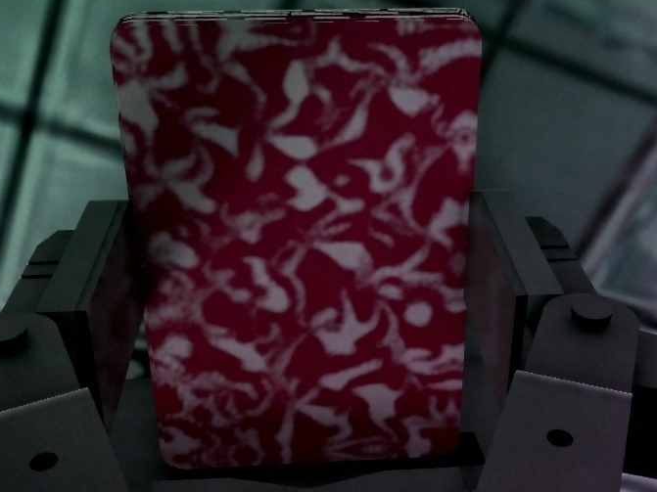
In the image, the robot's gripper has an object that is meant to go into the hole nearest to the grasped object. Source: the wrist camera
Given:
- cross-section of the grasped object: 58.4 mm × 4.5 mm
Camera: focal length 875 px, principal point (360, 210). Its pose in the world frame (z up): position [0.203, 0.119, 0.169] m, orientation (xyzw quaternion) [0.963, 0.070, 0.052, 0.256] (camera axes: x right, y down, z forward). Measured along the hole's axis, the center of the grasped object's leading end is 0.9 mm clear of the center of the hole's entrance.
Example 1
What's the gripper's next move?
Tilt the object's tail end 4° toward the camera, pivoting on its leading end. Move the object 3.2 mm right. Then push it straight in.
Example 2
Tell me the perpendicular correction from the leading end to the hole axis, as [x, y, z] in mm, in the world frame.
[3.2, 0.5, -0.1]
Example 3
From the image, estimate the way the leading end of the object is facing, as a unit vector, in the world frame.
[0.16, -0.98, 0.07]
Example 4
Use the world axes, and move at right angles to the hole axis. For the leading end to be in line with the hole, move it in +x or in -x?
+x
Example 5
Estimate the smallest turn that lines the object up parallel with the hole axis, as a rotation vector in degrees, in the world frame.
[4, 1, 0]
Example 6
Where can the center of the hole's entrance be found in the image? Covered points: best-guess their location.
(327, 457)
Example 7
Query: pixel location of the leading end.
(311, 455)
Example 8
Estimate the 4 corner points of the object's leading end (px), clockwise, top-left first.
(173, 454), (449, 441), (453, 456), (170, 470)
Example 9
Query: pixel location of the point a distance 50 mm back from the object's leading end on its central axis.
(304, 233)
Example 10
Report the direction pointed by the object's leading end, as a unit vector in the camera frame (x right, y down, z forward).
[0.00, 0.90, 0.44]
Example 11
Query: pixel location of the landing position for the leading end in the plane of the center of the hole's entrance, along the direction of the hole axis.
(311, 458)
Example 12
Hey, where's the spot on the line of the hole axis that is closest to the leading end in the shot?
(327, 454)
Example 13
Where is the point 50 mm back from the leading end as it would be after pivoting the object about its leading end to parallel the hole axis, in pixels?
(303, 243)
